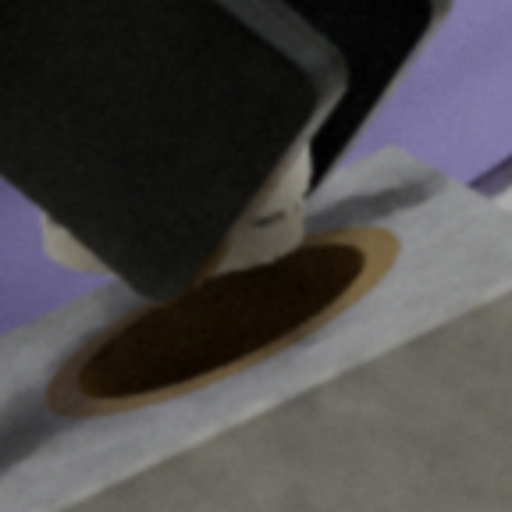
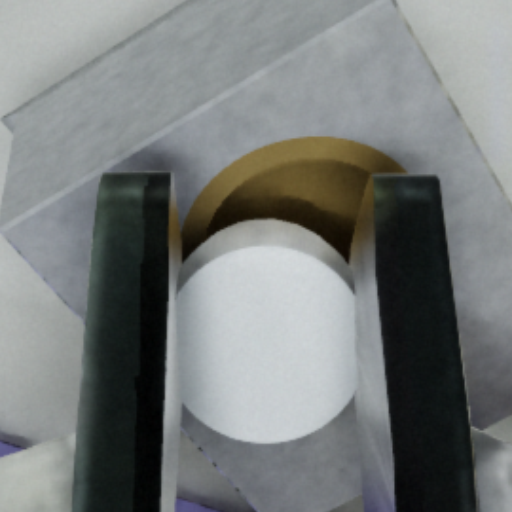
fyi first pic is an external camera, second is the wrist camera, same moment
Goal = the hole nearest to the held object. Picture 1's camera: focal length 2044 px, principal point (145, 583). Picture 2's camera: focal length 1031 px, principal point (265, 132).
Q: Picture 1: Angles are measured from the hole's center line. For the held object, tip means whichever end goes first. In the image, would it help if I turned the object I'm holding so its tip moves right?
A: Yes
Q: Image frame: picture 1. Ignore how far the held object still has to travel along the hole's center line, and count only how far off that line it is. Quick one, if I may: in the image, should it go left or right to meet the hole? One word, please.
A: right
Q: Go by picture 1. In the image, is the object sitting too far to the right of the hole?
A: No
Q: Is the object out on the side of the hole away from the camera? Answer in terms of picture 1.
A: Yes
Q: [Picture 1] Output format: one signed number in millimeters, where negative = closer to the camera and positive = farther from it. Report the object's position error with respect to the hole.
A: 6.7
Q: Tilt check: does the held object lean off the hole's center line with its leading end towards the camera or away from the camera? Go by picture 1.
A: Away
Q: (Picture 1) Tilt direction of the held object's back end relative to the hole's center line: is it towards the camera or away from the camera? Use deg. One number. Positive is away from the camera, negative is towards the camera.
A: -3
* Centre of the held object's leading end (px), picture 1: (173, 241)
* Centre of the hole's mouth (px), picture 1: (219, 318)
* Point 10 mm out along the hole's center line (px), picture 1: (166, 203)
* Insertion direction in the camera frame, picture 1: [0.42, 0.83, 0.36]
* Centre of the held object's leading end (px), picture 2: (265, 306)
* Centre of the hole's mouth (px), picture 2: (306, 249)
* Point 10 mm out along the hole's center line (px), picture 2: (321, 300)
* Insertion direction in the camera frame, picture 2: [-0.13, -0.47, 0.87]
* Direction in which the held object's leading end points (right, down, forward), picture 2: [-0.01, -0.13, 0.99]
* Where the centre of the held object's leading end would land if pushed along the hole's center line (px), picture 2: (259, 278)
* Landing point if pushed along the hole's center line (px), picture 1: (201, 302)
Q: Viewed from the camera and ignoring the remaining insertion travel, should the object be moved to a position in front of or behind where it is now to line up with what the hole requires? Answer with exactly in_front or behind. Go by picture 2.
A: in_front
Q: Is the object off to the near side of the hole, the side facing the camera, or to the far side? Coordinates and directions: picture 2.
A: far
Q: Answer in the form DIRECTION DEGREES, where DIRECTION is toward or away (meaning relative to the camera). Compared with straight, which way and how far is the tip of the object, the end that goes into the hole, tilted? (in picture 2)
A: away 21
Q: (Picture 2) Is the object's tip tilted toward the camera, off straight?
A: No.
